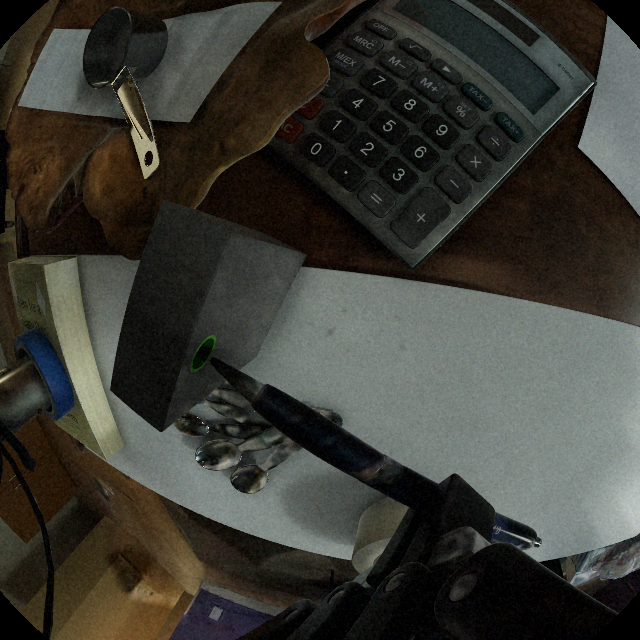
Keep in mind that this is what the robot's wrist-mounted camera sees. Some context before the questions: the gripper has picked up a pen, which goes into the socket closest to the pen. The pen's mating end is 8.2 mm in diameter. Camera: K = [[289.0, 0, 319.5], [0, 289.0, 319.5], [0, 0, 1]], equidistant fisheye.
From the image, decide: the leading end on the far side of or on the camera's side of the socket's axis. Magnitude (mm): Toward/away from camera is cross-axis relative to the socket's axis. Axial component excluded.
2.6 mm to the camera's side
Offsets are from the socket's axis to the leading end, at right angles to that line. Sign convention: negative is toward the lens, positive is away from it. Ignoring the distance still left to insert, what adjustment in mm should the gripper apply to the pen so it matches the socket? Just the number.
2.6
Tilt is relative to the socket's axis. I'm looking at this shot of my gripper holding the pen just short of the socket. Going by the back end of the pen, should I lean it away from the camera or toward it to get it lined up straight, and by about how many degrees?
Toward the camera, 2°
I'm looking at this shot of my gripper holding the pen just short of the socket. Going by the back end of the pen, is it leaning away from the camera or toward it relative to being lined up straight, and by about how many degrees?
Away from the camera, 2°
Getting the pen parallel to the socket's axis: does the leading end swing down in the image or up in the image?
Down
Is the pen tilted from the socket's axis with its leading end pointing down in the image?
No
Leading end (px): [210, 358]
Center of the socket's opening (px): [203, 353]
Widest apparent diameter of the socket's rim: 36 px
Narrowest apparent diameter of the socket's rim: 12 px
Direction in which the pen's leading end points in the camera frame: [-0.82, -0.56, 0.05]
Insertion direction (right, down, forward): [-0.87, -0.48, 0.05]
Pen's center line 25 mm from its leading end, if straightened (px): [288, 405]
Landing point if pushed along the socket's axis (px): [200, 352]
